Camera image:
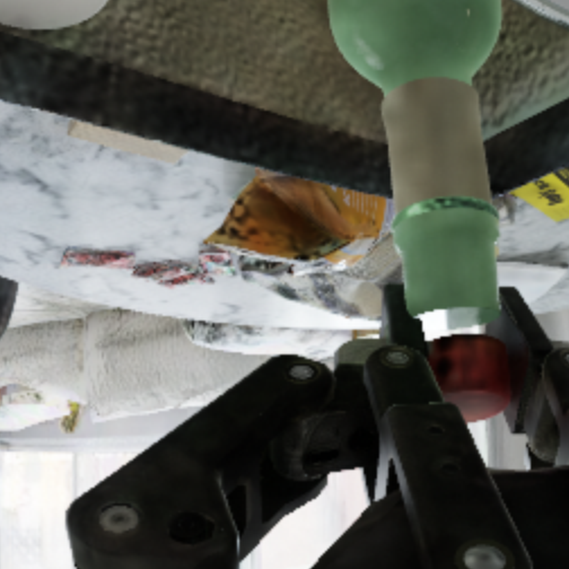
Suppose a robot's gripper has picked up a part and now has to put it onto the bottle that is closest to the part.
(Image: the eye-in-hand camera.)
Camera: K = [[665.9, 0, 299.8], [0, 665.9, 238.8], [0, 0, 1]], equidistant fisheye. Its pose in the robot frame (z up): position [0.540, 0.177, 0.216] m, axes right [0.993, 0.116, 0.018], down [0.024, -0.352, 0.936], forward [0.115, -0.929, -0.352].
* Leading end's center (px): x=456, y=356
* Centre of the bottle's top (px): x=454, y=319
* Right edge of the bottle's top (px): x=501, y=315
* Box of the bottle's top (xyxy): [407, 307, 501, 330]
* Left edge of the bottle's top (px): x=407, y=324
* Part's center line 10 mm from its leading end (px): x=460, y=395
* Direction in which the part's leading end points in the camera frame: [0.03, -0.80, 0.59]
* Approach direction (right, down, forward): [-0.02, -0.94, 0.35]
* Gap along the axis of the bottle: 7.4 mm
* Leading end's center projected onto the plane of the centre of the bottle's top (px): x=454, y=325
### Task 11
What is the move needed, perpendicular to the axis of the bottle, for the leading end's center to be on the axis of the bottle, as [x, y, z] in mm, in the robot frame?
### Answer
[-2.2, 6.0, 0.0]
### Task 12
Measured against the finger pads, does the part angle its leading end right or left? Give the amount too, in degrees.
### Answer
Left, 1°
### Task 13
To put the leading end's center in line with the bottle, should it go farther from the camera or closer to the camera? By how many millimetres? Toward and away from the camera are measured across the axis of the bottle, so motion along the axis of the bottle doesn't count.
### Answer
Can't tell exactly from this view: probably between 14.0 mm closer and 4.0 mm closer. A closer look or another angle would help.
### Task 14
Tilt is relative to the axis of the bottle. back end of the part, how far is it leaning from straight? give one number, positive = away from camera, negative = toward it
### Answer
-16°
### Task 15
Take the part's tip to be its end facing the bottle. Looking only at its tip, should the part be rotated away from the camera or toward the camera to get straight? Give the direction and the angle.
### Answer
Toward the camera, 16°
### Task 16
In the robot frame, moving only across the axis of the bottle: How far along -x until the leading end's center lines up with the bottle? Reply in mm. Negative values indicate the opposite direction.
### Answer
2.2
